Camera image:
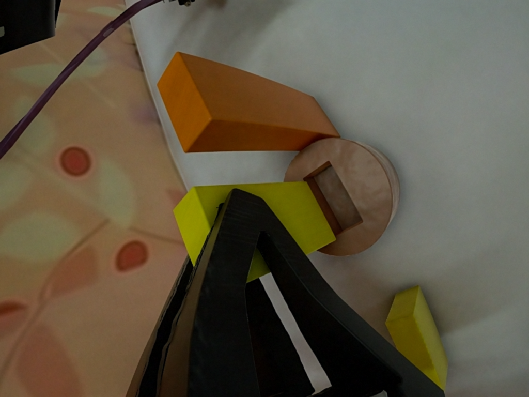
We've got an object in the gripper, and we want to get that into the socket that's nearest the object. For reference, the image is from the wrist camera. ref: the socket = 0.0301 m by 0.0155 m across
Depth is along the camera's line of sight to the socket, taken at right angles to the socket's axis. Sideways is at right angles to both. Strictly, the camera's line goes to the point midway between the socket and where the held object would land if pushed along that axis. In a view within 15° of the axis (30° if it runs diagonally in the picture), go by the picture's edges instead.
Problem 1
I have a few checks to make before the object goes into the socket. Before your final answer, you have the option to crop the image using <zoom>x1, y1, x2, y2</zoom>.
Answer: <zoom>140, 100, 420, 380</zoom>
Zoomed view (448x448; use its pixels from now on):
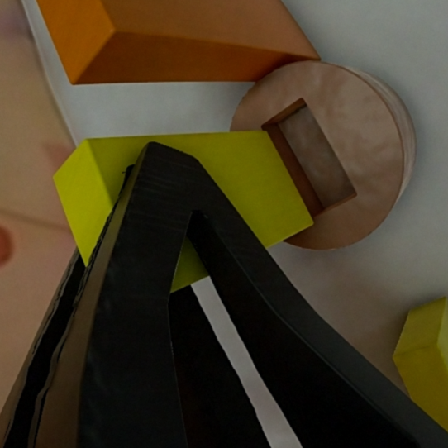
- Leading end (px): [271, 187]
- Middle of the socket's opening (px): [307, 159]
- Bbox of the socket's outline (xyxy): [260, 96, 358, 219]
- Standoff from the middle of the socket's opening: 3 mm
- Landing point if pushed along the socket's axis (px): [275, 185]

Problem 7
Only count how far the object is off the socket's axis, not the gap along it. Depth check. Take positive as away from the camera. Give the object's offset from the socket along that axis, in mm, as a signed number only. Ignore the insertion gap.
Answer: +13

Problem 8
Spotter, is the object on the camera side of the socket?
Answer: No

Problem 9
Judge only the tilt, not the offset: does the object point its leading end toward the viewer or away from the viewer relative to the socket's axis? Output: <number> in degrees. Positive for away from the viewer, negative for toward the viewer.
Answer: -1

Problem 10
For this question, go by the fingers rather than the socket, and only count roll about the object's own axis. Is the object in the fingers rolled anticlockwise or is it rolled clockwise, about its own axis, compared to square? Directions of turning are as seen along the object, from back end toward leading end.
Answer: Clockwise

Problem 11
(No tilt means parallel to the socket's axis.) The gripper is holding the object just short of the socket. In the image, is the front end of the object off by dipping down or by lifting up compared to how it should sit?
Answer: down

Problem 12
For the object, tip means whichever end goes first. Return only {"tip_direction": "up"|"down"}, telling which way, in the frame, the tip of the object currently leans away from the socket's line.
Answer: {"tip_direction": "down"}

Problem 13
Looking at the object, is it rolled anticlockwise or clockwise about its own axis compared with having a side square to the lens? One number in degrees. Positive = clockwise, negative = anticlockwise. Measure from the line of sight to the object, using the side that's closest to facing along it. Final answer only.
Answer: -14

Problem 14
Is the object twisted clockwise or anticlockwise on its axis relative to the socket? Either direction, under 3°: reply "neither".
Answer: neither
